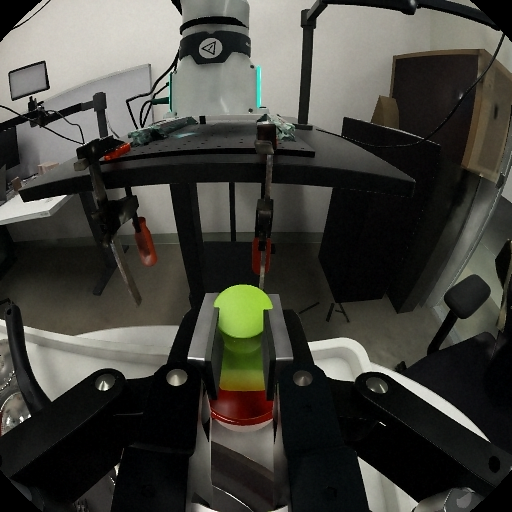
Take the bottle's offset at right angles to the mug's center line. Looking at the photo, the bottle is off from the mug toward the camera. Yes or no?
Yes
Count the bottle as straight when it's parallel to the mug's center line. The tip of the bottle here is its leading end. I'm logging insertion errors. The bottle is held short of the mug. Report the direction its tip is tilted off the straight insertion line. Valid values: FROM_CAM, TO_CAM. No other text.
FROM_CAM
